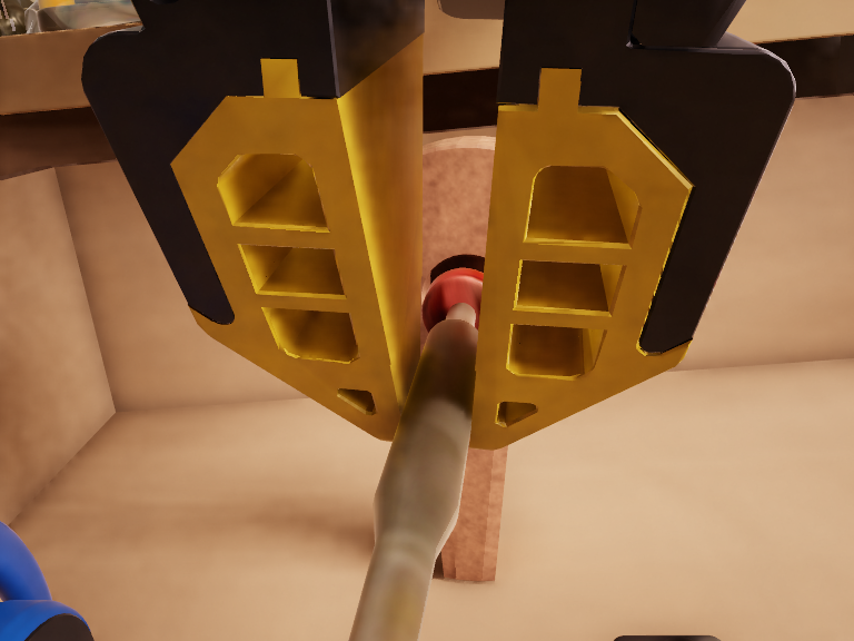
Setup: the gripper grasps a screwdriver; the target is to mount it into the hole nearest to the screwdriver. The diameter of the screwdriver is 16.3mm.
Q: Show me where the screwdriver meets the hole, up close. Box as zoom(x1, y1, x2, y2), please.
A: zoom(340, 190, 640, 490)
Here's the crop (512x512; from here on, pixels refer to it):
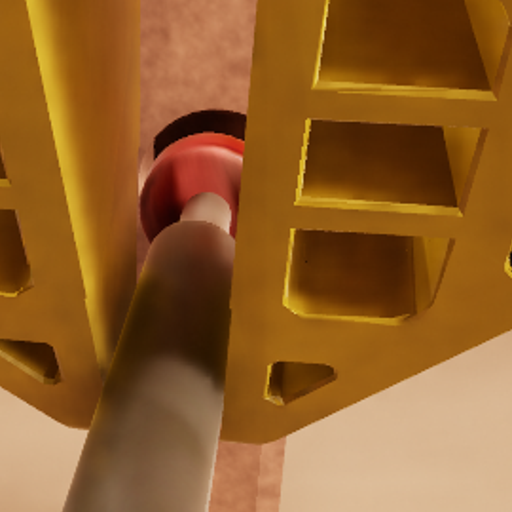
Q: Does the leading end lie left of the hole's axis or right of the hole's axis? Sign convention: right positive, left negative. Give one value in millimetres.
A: 0
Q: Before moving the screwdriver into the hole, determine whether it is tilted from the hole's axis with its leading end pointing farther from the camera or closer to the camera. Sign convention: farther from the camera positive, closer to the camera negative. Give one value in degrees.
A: -2
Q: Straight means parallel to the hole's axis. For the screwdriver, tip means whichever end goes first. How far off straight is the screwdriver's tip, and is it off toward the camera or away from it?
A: 2°, toward the camera
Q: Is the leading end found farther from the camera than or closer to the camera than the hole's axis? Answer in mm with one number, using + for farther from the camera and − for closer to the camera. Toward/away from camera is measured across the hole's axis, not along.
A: 0
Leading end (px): [211, 194]
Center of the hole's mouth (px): [216, 186]
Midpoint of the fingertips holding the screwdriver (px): [175, 403]
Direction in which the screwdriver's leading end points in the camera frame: [0.13, -0.37, 0.92]
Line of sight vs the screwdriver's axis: 21°
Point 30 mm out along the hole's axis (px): [192, 276]
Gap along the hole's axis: 4 mm
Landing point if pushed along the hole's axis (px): [214, 183]
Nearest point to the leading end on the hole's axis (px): [213, 197]
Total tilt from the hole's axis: 3°
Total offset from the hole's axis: 0 mm
